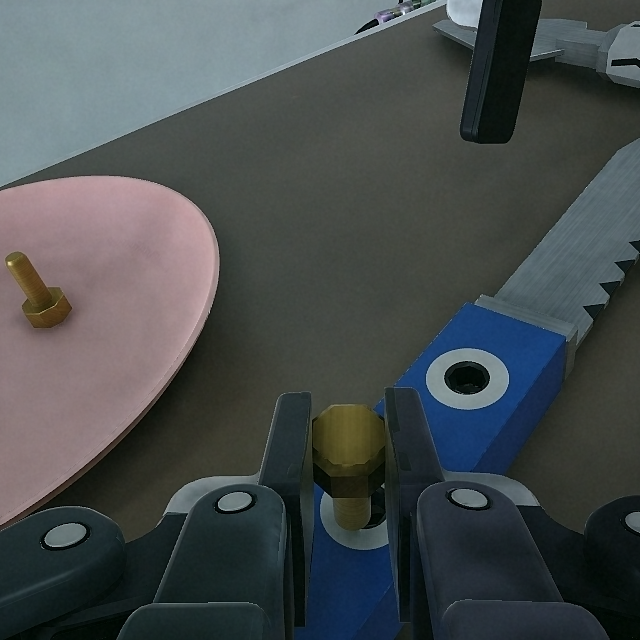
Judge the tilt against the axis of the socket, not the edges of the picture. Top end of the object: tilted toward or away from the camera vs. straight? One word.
toward
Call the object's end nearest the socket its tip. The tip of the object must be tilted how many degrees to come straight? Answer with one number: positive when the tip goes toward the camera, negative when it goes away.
+2°
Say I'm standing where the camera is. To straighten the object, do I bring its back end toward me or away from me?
Away
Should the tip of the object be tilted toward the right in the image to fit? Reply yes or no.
yes
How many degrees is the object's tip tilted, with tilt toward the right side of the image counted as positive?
-7°
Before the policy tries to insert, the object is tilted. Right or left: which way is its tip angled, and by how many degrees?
Left, 7 degrees
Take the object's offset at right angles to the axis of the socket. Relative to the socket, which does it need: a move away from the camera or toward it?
away
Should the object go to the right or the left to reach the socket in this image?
The right
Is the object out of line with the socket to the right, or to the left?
left
